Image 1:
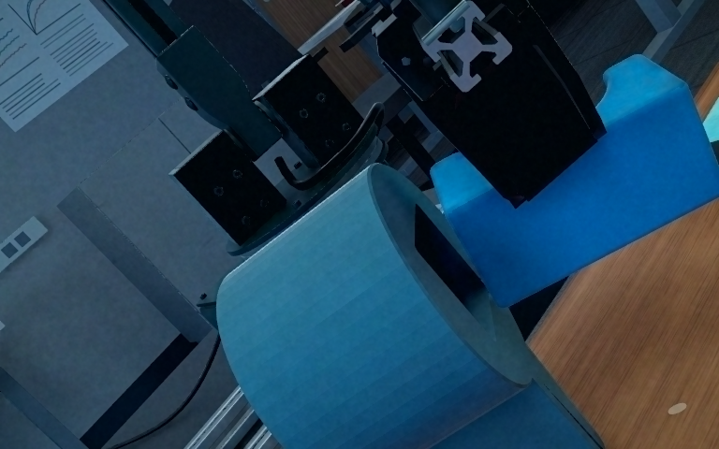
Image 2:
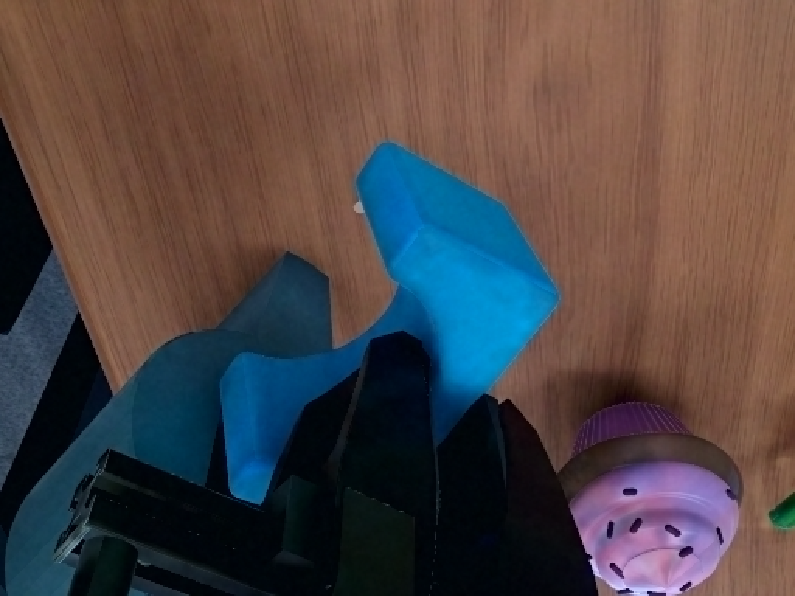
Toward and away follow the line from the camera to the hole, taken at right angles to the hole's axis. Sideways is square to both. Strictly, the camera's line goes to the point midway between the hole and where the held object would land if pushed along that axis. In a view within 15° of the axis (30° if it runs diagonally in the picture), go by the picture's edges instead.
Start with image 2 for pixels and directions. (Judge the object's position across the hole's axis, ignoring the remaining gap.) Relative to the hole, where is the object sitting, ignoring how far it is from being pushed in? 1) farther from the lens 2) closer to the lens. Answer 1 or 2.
2
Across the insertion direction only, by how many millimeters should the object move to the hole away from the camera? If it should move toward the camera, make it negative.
+5.3 mm
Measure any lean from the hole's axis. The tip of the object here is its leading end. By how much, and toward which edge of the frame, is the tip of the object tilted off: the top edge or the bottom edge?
9° toward the bottom edge
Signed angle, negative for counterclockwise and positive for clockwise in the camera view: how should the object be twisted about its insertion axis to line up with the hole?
8°
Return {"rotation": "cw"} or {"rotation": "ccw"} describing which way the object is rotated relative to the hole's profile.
{"rotation": "ccw"}
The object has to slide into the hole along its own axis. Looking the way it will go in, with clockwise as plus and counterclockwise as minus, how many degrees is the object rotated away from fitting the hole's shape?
-8°
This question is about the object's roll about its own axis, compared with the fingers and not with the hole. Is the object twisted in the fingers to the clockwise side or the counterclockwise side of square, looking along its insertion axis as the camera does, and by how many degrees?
the counterclockwise side, 7 degrees
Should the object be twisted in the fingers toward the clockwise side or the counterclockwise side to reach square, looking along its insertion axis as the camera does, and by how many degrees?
the clockwise side, 7 degrees
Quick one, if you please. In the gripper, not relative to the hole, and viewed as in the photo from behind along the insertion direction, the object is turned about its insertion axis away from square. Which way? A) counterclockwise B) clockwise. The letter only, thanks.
A
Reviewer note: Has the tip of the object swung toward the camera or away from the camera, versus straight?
The tip has swung 7° toward the camera.
